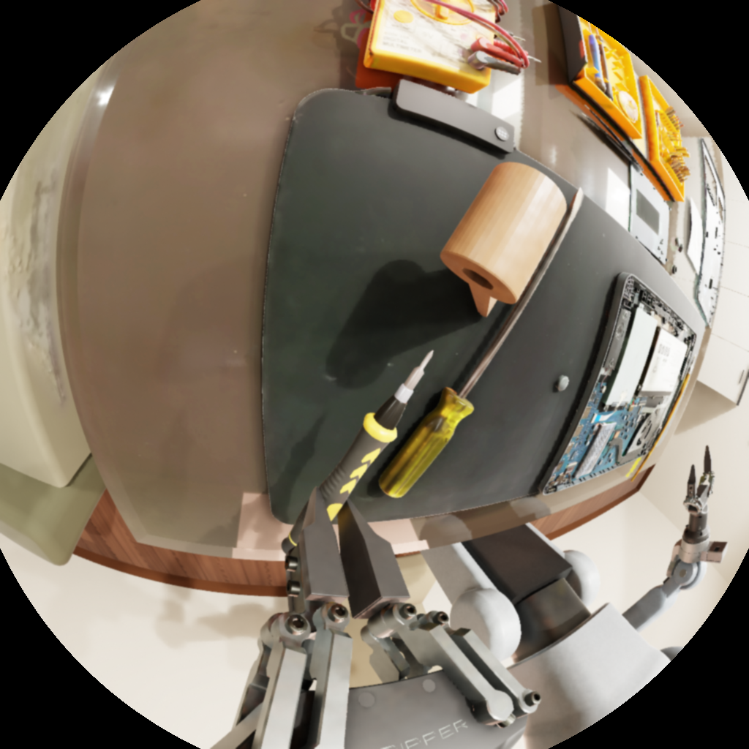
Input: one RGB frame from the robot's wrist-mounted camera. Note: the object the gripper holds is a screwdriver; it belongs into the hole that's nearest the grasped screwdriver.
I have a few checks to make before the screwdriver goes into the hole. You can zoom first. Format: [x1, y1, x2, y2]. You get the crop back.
[320, 200, 550, 430]
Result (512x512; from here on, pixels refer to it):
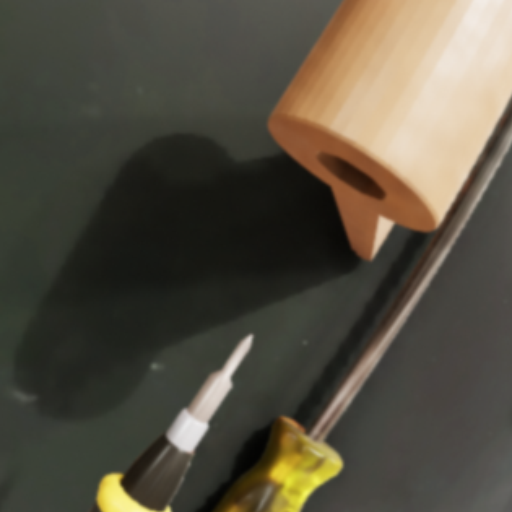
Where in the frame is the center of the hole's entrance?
(351, 176)
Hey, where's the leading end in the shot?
(251, 334)
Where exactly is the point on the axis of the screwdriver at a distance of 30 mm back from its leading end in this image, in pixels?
(153, 479)
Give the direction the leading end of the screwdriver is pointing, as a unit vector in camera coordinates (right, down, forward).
[0.52, -0.81, -0.26]
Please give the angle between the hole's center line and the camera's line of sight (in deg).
76 degrees
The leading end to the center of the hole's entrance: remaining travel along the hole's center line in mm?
31 mm
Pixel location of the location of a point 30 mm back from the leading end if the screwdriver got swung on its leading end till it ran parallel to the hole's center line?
(154, 481)
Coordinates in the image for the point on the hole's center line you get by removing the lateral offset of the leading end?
(251, 334)
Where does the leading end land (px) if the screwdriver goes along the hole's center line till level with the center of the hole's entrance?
(352, 174)
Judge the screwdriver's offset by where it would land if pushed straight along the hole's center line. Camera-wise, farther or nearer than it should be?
Nearer
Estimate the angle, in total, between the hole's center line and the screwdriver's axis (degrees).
2 degrees
